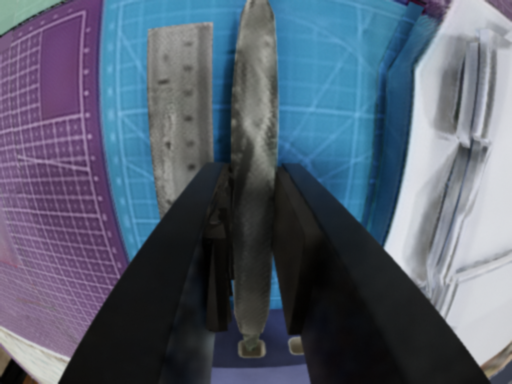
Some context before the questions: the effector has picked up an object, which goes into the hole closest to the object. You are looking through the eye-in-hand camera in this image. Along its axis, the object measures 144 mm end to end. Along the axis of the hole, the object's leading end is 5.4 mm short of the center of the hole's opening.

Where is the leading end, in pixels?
[251, 350]
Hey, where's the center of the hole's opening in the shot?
[251, 348]
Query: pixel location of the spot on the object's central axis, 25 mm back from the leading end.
[251, 315]
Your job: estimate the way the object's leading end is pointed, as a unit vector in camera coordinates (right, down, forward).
[-0.02, 0.97, 0.25]
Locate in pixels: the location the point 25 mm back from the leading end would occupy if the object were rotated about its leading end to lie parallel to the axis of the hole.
[251, 321]
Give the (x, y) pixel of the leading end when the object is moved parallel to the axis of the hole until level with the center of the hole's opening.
[251, 355]
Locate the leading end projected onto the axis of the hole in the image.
[251, 343]
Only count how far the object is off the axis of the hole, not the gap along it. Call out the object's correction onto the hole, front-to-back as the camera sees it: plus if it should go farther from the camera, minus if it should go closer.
+4.5 mm
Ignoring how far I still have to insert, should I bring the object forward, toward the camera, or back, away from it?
I should bring it back.
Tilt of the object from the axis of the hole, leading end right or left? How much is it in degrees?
0 degrees
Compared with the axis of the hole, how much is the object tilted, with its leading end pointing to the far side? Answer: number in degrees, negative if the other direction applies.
-7
